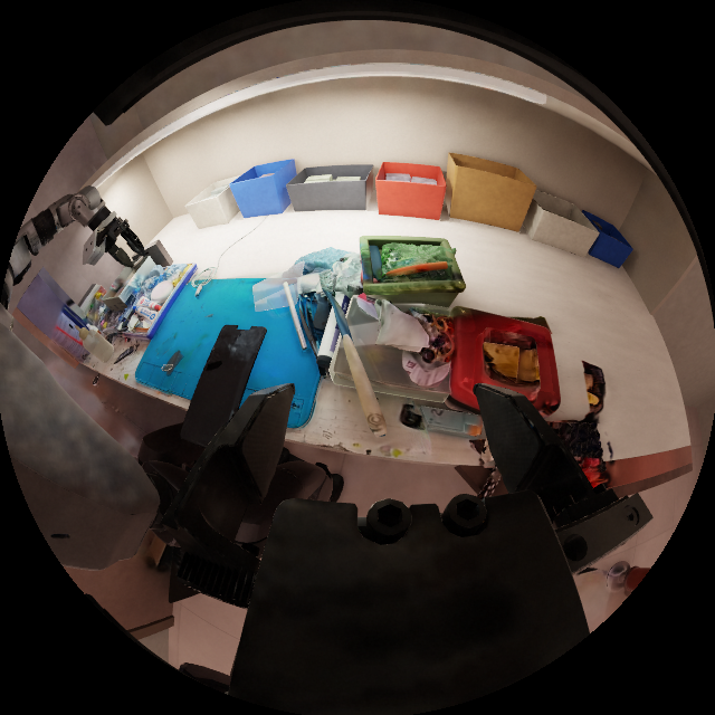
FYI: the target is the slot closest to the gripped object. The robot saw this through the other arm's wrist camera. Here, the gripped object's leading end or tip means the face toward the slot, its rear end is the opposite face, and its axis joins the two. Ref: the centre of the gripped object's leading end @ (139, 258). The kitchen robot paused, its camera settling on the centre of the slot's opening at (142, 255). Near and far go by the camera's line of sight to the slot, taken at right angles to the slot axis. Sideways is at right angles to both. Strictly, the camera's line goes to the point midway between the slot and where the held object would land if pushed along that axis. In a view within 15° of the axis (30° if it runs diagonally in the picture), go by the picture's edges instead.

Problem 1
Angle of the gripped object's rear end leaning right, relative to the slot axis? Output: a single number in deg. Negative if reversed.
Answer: +3
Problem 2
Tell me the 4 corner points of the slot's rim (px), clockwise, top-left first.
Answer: (136, 258), (148, 251), (149, 253), (137, 259)
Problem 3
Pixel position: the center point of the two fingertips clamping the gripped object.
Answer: (139, 261)
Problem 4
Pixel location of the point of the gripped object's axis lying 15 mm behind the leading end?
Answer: (137, 263)
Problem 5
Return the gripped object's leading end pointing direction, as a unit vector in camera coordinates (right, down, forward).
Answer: [-0.26, -0.83, 0.49]
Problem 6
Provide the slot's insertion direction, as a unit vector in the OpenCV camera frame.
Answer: [-0.14, -0.85, 0.50]
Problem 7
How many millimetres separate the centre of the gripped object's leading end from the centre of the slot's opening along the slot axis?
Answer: Can't tell exactly at this size: roughly 0 to 58 mm. A closer look would settle it.
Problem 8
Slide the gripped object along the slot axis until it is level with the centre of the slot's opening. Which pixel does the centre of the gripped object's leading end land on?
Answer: (145, 250)
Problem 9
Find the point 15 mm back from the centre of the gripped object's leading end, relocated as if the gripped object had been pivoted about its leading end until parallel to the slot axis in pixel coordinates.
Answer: (136, 263)
